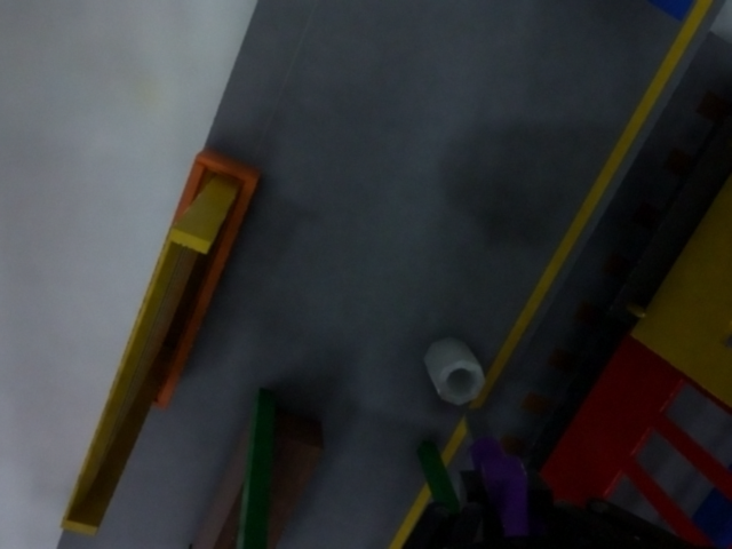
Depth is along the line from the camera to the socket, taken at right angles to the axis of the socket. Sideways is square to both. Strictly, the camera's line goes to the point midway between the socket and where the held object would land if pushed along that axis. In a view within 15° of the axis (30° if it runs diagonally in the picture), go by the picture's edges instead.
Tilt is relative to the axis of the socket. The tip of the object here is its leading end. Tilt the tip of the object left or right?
Left

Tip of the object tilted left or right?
Right

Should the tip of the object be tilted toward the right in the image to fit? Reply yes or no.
no

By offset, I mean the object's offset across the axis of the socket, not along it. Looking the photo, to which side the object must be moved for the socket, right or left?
Right

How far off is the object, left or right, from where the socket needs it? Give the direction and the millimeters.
2.1 mm left
